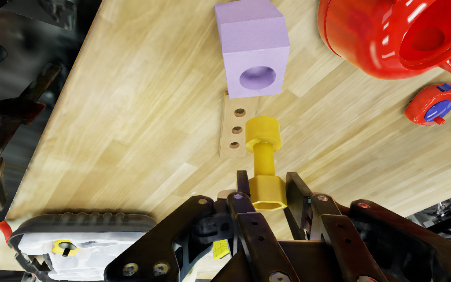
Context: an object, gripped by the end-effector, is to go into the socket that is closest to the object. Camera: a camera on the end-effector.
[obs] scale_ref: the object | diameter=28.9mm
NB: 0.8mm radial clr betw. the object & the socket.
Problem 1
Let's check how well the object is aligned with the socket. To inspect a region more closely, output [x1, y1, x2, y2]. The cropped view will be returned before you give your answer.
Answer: [150, 0, 380, 230]
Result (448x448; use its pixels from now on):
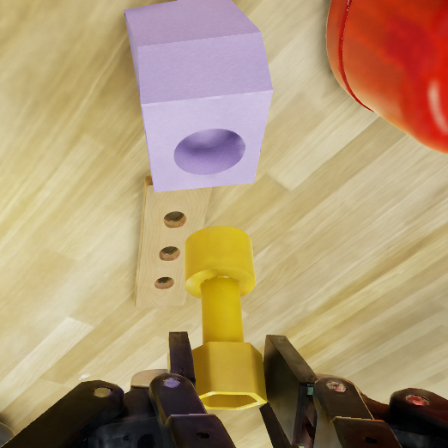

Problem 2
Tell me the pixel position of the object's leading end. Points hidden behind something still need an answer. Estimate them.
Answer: (217, 245)

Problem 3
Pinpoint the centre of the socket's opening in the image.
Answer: (209, 153)

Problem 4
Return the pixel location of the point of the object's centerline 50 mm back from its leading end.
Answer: (224, 358)

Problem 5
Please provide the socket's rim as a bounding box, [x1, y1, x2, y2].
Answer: [173, 128, 245, 174]

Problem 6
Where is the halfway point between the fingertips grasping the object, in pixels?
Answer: (224, 356)

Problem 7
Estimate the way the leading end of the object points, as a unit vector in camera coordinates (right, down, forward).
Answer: [0.03, -0.87, 0.49]

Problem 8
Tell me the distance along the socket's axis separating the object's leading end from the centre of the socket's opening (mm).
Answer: 35.6 mm

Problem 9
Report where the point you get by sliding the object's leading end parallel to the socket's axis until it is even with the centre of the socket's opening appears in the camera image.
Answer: (209, 175)

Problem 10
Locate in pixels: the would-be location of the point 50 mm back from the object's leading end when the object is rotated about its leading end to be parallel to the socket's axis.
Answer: (231, 362)

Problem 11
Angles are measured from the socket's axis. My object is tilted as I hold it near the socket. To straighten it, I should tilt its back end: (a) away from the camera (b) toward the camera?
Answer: a

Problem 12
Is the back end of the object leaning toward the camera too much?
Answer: Yes

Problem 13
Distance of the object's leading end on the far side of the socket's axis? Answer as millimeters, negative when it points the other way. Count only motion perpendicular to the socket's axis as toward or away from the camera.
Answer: 15.9

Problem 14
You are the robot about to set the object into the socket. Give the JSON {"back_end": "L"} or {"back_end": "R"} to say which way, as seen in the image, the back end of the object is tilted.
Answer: {"back_end": "L"}

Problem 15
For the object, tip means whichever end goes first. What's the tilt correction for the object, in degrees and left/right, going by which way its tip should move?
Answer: 3° left
